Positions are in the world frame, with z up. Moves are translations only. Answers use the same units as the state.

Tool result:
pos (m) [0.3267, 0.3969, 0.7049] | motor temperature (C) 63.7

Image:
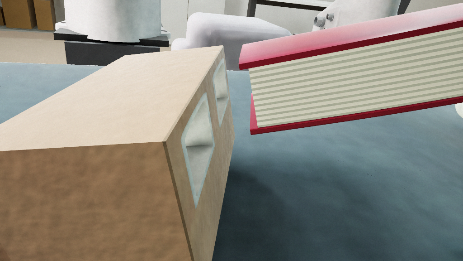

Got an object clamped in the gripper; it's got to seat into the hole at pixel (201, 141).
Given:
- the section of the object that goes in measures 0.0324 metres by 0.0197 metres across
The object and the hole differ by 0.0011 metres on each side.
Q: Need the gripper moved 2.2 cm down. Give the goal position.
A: [0.3267, 0.3969, 0.6829]
